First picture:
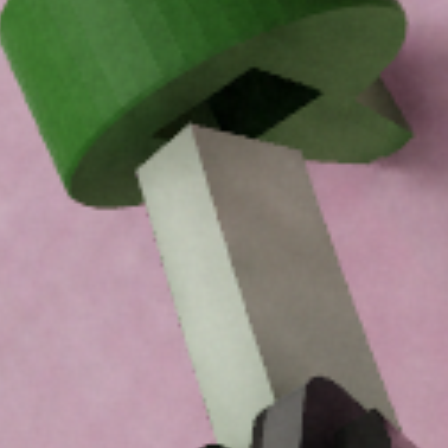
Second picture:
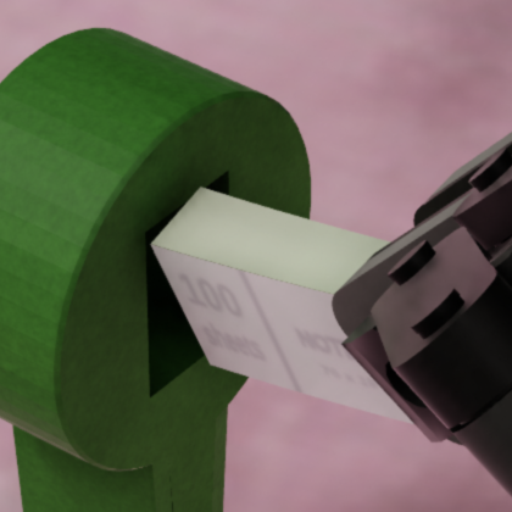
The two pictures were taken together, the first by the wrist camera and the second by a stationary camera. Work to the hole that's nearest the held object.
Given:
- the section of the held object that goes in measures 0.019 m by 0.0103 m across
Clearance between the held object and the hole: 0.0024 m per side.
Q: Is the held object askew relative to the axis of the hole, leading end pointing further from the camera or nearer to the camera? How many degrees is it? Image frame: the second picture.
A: 11° further
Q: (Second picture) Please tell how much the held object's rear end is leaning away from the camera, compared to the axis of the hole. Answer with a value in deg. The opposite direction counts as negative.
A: -11
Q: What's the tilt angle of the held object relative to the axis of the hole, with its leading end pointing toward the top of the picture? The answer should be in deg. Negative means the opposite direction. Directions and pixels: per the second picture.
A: -8
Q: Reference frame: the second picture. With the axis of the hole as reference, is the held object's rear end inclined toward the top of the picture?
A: Yes
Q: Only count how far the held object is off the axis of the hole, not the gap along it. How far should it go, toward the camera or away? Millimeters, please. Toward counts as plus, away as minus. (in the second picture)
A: -6.3 mm
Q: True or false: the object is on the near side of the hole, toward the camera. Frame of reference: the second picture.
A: True
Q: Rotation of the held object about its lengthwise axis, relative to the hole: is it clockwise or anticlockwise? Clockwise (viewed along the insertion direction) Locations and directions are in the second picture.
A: Anticlockwise
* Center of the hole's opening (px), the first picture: (242, 113)
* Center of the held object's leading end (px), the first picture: (220, 160)
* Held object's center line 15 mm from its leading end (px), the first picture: (261, 273)
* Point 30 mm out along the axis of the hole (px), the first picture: (362, 339)
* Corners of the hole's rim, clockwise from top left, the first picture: (149, 136), (252, 66), (326, 92), (233, 153)
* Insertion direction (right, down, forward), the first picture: [-0.42, -0.78, 0.45]
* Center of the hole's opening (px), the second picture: (189, 284)
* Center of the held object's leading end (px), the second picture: (205, 276)
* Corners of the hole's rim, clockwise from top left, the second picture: (145, 232), (228, 170), (231, 334), (149, 398)
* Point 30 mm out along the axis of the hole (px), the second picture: (398, 383)
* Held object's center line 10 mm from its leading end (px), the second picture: (271, 292)
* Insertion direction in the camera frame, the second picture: [-0.75, -0.35, 0.55]
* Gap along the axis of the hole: 5.2 mm
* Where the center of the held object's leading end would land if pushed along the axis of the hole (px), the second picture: (169, 259)
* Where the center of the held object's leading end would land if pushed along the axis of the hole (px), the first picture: (200, 122)
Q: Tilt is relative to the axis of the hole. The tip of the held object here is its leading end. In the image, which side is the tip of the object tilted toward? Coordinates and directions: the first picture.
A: Right
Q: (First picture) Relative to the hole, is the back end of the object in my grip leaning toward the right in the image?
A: No
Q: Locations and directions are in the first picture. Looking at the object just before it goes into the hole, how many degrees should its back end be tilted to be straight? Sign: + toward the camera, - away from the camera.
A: -12°
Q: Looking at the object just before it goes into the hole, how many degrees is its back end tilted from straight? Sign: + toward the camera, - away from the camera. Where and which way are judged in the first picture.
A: +12°
